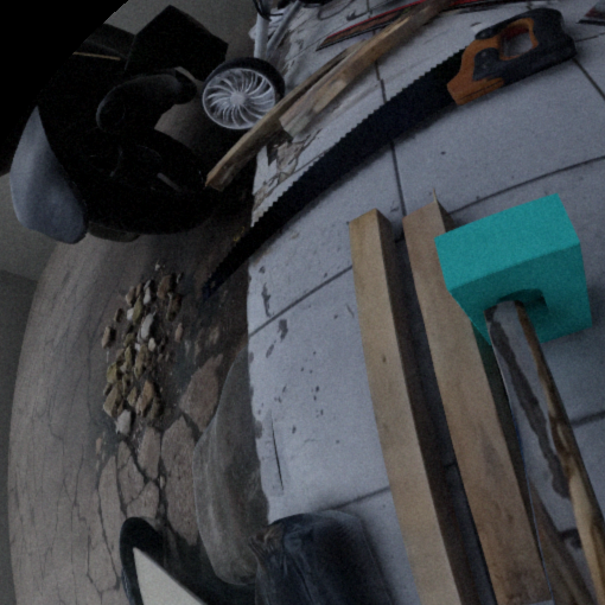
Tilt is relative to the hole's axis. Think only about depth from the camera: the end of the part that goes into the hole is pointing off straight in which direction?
Away from the camera

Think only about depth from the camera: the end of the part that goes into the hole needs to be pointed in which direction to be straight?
Toward the camera

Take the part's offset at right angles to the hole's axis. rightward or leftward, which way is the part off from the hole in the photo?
leftward

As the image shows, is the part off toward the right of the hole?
No

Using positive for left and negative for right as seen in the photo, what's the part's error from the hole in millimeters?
+9.4 mm
